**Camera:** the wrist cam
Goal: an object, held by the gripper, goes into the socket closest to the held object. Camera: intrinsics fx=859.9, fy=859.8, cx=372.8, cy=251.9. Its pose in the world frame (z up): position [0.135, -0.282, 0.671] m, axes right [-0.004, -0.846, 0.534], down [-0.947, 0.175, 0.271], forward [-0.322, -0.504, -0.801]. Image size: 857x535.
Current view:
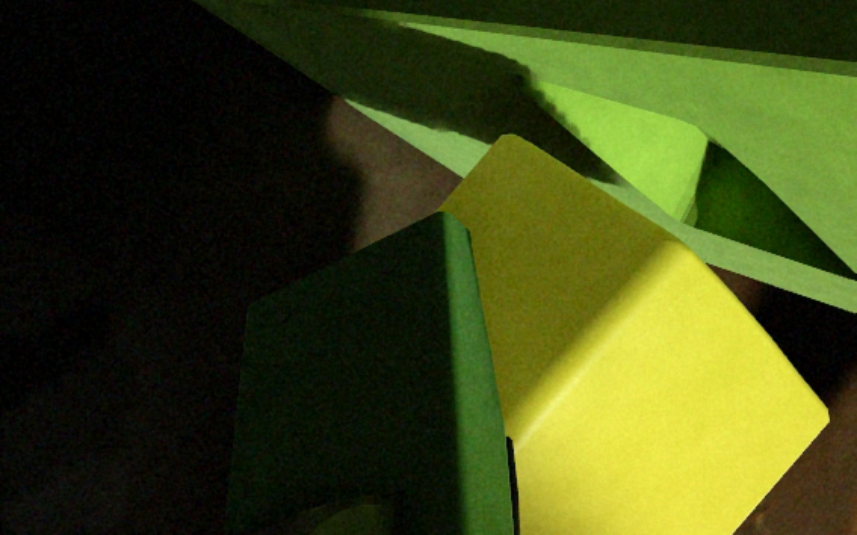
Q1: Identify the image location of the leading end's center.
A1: (677, 273)
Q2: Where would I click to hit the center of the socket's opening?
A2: (686, 181)
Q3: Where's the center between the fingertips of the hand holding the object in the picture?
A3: (480, 355)
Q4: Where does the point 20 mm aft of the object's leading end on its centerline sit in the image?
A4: (539, 441)
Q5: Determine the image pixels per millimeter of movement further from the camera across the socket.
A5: 2.4
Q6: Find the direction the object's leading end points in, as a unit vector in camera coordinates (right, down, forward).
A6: [0.63, -0.78, -0.04]
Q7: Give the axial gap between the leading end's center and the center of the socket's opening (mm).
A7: 9.6 mm
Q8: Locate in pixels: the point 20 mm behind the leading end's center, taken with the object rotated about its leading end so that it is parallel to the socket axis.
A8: (577, 467)
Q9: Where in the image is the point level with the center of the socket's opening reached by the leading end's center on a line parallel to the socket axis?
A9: (725, 180)
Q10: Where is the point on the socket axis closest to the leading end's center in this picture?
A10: (642, 267)
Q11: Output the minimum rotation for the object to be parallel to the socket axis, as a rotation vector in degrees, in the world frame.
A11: [5, 8, 8]
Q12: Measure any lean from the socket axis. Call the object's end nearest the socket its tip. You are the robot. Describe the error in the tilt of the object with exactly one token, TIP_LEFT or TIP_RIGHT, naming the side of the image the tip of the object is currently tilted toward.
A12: TIP_RIGHT
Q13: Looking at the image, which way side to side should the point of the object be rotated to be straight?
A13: Left
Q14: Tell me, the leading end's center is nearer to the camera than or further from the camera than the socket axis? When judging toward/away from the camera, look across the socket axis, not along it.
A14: nearer
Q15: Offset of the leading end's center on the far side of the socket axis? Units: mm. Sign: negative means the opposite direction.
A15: -6.3
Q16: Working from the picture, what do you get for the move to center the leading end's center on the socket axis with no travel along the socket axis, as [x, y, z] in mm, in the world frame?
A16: [-1.8, -2.7, -6.2]
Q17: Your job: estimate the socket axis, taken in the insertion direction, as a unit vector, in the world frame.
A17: [0.84, -0.55, 0.00]
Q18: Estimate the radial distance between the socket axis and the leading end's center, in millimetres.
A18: 7.0 mm
